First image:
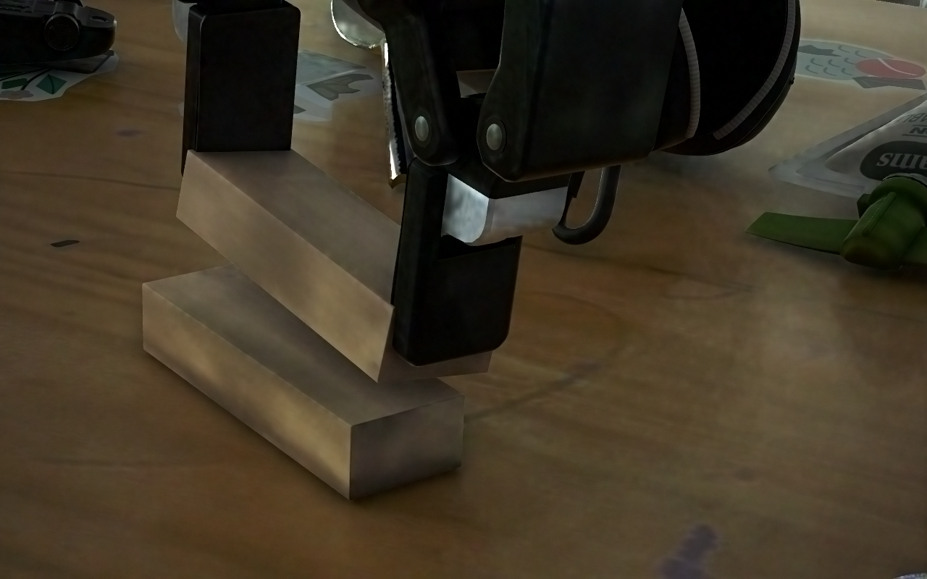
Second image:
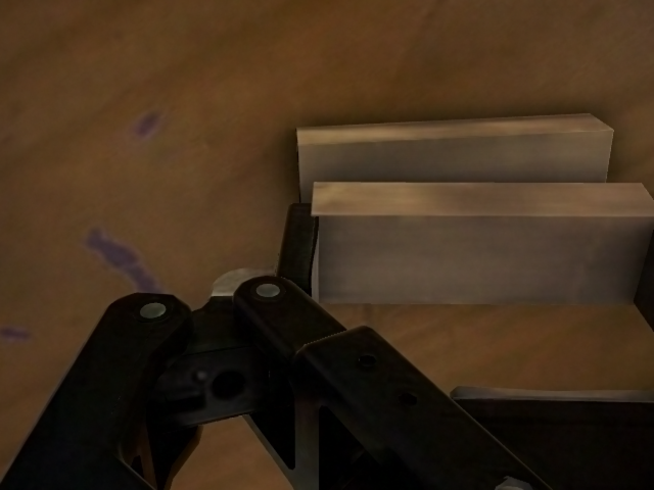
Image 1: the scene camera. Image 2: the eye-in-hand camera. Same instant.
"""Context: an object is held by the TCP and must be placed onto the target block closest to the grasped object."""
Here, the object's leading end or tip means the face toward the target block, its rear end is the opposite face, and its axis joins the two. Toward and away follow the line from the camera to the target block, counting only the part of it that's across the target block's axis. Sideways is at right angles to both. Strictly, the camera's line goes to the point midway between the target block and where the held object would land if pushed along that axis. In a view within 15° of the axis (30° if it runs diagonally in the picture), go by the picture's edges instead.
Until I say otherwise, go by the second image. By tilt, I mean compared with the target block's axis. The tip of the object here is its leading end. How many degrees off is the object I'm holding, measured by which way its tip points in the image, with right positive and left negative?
9°
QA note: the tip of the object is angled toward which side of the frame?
Right
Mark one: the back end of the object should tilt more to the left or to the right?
right
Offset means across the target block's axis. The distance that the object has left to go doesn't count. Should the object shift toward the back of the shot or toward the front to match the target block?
Toward the front
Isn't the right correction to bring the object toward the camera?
Yes
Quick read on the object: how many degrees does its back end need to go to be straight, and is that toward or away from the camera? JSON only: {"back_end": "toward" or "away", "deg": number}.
{"back_end": "toward", "deg": 5}
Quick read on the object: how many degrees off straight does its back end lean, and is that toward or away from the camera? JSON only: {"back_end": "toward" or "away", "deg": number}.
{"back_end": "away", "deg": 5}
